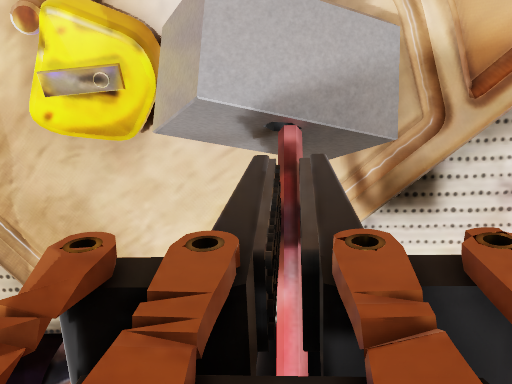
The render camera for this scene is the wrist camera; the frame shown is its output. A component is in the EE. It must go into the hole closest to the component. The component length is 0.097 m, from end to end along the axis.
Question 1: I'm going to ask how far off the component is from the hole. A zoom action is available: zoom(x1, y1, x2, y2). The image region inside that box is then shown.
zoom(240, 110, 390, 260)
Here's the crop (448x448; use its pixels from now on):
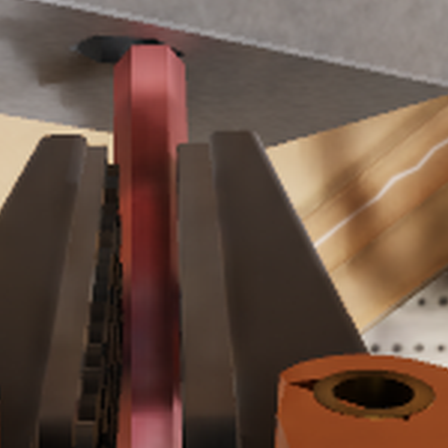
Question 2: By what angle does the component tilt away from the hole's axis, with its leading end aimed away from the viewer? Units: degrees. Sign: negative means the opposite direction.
25
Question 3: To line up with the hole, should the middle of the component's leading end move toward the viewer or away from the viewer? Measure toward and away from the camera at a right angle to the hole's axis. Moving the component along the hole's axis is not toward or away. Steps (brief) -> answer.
Leading end at [149, 66], hole at [127, 51]
Gap along the axis ≈ 2.1 mm
Pushed straight in, it lands at [150, 47]
Its miss has a component of 4.9 px toward the viewer
Scale that way ≈ 2.58 px/mm
Offset = 4.9 / 2.58 = 1.9 mm
Answer: Away
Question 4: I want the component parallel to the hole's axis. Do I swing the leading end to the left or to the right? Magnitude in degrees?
3° right
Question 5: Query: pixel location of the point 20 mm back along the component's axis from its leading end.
[151, 218]
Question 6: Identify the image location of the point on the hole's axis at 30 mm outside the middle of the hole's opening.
[111, 325]
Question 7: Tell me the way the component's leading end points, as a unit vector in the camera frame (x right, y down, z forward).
[0.03, -0.83, 0.56]
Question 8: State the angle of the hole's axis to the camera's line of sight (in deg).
74
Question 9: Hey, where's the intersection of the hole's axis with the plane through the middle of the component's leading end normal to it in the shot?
[126, 69]
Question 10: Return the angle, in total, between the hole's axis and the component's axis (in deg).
25
